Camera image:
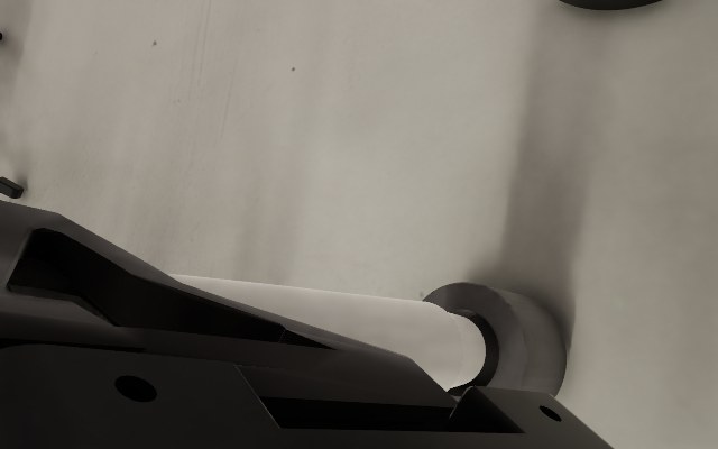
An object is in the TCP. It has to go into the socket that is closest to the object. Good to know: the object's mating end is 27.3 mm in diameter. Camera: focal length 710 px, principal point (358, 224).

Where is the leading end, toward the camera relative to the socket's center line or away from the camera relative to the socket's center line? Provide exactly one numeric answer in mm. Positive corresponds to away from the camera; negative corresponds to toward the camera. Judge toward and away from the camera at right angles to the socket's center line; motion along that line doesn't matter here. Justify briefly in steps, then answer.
Leading end at (455, 349), socket at (459, 352)
Gap along the axis ≈ 13.5 mm
Pushed straight in, it lands at (474, 351)
Its miss has a component of 14.2 px toward the camera
Scale that way ≈ 2.44 px/mm
Offset = 14.2 / 2.44 = 5.8 mm
Final answer: -5.8
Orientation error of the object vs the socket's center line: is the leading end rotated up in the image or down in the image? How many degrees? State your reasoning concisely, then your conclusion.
Leading end at (455, 349)
30 mm back along its center line: (408, 350)
If it were straight, that would be at (408, 345)
The difference has a component of 5.3 px down in the image
At about 3.22 px/mm, that's 5.3 / 3.22 = 1.6 mm
Its rear end leans asin(1.6 / 30) = 3° that way, so its leading end points up in the image
Final answer: Up, 3°
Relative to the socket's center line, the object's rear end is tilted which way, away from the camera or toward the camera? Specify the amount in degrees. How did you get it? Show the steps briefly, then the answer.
Leading end at (455, 349)
30 mm back along its center line: (408, 350)
If it were straight, that would be at (408, 345)
The difference has a component of 0.4 px toward the camera
At about 2.67 px/mm, that's 0.4 / 2.67 = 0.1 mm
Its rear end leans asin(0.1 / 30) = 0° that way
Final answer: 0°
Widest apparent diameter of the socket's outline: 87 px
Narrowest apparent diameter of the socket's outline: 76 px
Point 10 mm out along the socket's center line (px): (446, 351)
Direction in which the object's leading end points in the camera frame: [0.60, 0.13, 0.79]
